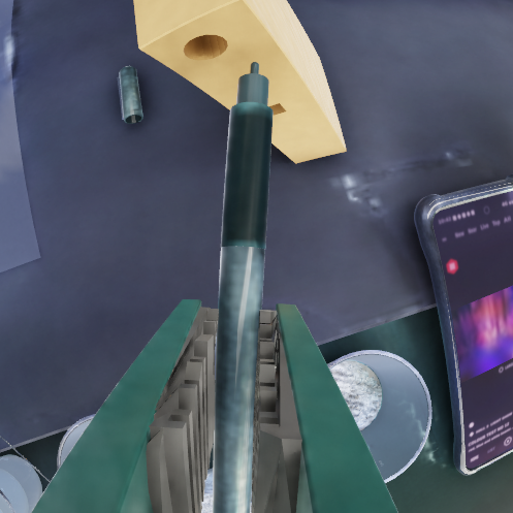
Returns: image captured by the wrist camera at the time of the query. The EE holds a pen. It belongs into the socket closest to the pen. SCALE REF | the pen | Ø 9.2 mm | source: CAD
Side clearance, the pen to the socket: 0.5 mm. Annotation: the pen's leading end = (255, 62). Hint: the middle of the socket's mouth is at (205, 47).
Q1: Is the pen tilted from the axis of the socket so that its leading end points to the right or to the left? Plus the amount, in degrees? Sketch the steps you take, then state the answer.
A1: Leading end at (255, 62)
50 mm back along its center line: (241, 271)
If it were straight, that would be at (300, 267)
The difference has a component of 58.8 px to the left
At about 4.93 px/mm, that's 58.8 / 4.93 = 11.9 mm
Its back end leans asin(11.9 / 50) = 14° that way, so its leading end points to the right
So: right, 14 degrees
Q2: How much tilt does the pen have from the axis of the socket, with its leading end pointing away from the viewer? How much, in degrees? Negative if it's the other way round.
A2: 0
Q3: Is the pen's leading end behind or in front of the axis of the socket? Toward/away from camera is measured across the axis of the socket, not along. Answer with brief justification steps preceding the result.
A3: Leading end at (255, 62), socket at (205, 47)
Gap along the axis ≈ 6.3 mm
Pushed straight in, it lands at (249, 43)
Its miss has a component of 4.5 px away from the viewer
Scale that way ≈ 2.42 px/mm
Offset = 4.5 / 2.42 = 1.9 mm
So: behind
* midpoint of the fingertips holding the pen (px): (236, 357)
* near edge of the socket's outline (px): (201, 35)
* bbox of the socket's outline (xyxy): [183, 34, 227, 60]
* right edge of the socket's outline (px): (227, 43)
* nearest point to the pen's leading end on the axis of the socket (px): (209, 67)
